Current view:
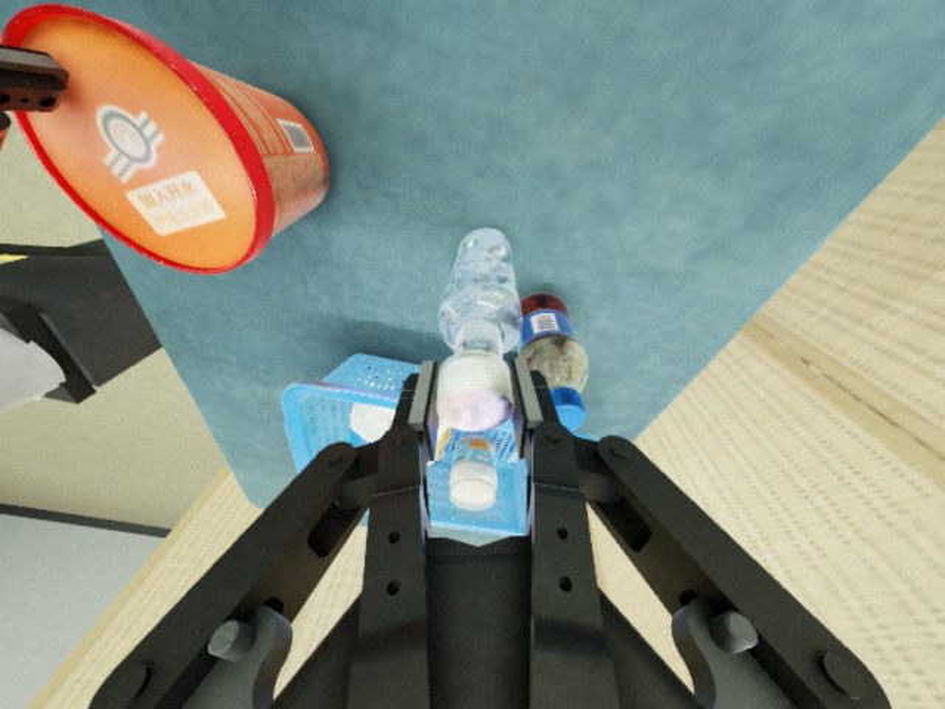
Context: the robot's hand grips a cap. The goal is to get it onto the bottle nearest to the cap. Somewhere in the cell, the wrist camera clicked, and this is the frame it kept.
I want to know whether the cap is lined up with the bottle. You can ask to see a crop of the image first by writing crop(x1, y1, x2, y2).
crop(400, 260, 550, 410)
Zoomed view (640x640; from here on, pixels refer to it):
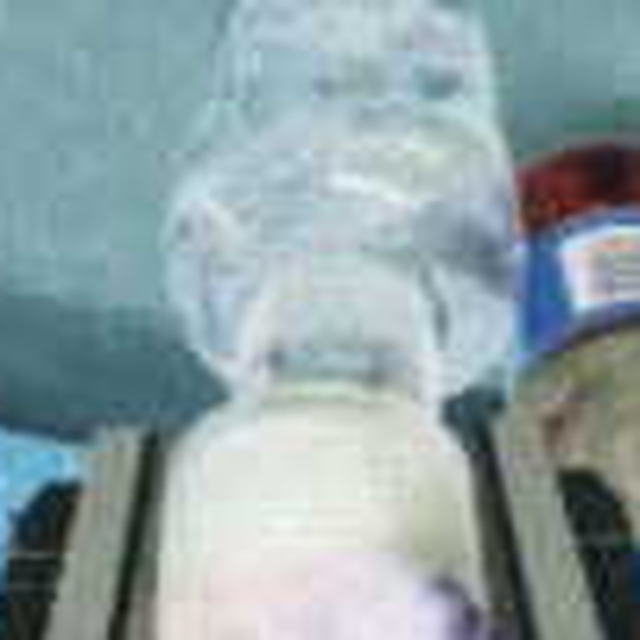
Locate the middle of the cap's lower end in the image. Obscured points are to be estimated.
(318, 490)
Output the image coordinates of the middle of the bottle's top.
(334, 407)
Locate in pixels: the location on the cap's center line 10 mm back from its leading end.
(320, 565)
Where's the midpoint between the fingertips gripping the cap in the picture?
(320, 528)
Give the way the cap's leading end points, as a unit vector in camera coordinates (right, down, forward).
[-0.02, -0.70, 0.71]
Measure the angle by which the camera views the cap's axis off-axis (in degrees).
49°
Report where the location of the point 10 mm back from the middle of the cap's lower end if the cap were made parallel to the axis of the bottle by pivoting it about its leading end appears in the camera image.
(312, 556)
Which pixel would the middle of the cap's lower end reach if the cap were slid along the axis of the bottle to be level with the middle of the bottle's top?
(329, 352)
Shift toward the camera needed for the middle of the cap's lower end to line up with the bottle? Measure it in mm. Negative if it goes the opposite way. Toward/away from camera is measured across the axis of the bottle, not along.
-8.5
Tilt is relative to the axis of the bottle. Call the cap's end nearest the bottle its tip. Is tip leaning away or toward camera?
toward
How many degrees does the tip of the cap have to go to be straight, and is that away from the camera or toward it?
7°, away from the camera
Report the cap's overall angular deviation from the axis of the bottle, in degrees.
9°
